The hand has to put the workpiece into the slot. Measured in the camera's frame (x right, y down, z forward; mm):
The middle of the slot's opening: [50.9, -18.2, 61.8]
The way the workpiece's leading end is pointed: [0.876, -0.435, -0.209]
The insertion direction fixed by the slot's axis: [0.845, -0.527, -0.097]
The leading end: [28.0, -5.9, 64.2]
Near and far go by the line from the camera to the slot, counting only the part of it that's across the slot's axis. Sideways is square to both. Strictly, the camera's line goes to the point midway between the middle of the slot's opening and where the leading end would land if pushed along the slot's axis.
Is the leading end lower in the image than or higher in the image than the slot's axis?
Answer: higher

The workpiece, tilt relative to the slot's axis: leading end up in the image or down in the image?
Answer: down

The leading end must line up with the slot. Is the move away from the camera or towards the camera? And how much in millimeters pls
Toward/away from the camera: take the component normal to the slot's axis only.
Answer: away, 0.4 mm

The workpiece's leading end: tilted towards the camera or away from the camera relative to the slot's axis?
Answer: towards
